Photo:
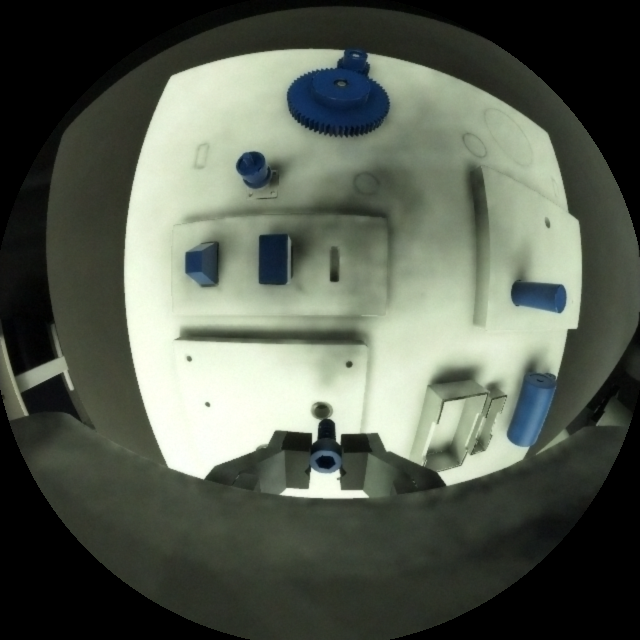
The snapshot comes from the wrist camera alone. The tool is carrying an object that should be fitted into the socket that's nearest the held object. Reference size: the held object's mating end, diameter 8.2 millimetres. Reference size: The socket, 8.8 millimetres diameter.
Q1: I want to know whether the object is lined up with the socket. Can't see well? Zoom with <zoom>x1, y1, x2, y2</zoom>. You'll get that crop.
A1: <zoom>250, 350, 380, 480</zoom>
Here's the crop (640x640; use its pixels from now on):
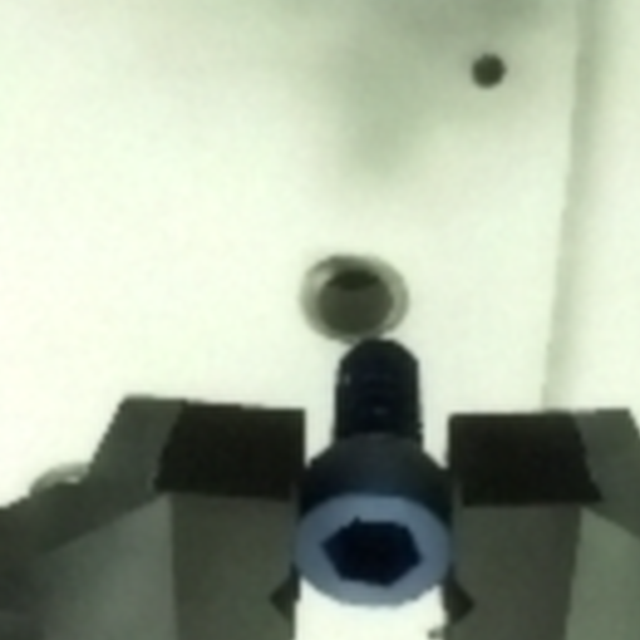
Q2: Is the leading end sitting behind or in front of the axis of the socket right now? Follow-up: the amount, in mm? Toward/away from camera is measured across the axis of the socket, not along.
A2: in front, 4 mm
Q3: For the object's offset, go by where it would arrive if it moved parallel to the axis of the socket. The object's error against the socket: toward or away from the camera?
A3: Toward
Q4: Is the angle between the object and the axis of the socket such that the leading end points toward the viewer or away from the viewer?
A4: away
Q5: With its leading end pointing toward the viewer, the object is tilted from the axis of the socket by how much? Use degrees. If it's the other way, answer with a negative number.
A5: -6
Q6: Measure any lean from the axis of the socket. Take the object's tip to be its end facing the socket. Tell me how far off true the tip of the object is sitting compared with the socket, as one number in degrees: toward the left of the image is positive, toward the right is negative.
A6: -4°
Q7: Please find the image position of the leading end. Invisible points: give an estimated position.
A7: (378, 370)
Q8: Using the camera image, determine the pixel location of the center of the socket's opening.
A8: (354, 302)
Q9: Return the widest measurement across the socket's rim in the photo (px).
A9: 78 px
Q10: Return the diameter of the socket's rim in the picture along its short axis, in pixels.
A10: 63 px
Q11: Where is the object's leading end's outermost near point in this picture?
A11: (376, 335)
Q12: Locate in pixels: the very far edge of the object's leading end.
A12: (380, 404)
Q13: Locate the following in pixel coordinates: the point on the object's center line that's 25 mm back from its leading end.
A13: (371, 528)
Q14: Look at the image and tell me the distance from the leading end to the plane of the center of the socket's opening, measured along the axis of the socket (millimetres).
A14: 19 mm
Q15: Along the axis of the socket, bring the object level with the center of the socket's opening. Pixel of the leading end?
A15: (369, 271)
